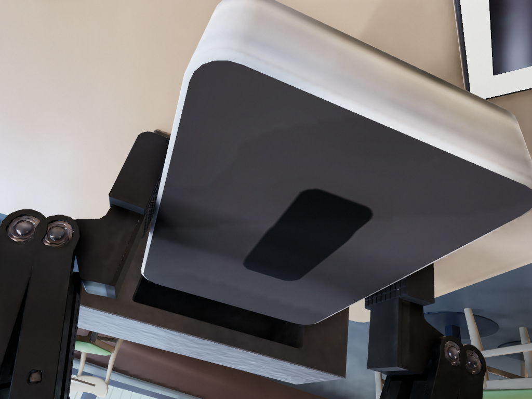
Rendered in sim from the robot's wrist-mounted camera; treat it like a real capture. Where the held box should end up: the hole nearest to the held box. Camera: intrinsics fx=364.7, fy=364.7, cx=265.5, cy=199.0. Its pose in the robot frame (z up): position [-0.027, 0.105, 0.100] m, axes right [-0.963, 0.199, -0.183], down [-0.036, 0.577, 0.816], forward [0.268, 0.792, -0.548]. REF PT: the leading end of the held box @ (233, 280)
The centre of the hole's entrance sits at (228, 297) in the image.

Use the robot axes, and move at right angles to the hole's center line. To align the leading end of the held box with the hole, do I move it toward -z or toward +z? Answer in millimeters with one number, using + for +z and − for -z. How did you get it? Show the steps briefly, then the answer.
Move to the right ≈ 0.9 mm, along [-0.82, 0.54, -0.20]
Move toward the bottom of the picture ≈ 3.5 mm, along [-0.16, 0.11, 0.98]
z: 0.9 × -0.2 + 3.5 × 0.98 = 3.2 mm
So: 3.2
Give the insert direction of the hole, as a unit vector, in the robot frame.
[0.55, 0.83, 0.00]
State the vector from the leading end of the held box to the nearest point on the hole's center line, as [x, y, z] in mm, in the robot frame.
[-1.3, 0.9, 3.3]
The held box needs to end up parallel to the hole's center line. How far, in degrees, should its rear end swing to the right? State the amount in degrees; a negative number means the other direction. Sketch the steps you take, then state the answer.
Leading end at (233, 280)
50 mm back along its center line: (293, 210)
If it were straight, that would be at (297, 220)
The difference has a component of 3.5 px to the left
At about 3.97 px/mm, that's 3.5 / 3.97 = 0.9 mm
Its rear end leans asin(0.9 / 50) = 1° that way, so its leading end points to the right
So: 1
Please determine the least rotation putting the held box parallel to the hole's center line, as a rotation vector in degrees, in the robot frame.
[-2, 1, -2]
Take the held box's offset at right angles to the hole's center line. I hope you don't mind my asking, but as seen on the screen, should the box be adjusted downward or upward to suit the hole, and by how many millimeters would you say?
Downward, 3.5 mm
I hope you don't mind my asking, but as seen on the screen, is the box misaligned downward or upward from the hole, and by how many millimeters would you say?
Upward, 3.5 mm
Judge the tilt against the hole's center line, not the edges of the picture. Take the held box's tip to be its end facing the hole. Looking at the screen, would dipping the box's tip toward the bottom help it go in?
No
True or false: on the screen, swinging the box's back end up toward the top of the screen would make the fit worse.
True
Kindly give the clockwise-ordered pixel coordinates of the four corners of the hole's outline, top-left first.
(152, 245), (308, 295), (302, 349), (131, 300)
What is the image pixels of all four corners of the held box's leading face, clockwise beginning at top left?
(164, 235), (307, 279), (302, 326), (146, 282)
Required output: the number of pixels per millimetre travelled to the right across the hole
2.7
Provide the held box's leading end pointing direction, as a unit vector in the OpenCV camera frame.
[-0.35, 0.51, 0.79]
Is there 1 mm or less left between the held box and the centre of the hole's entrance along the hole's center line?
no
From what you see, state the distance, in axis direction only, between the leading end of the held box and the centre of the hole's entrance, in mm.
9.1 mm
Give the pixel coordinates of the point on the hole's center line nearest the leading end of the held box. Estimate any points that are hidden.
(235, 291)
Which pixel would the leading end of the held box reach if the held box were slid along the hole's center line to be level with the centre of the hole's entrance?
(226, 288)
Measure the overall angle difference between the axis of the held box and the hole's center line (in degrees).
3°
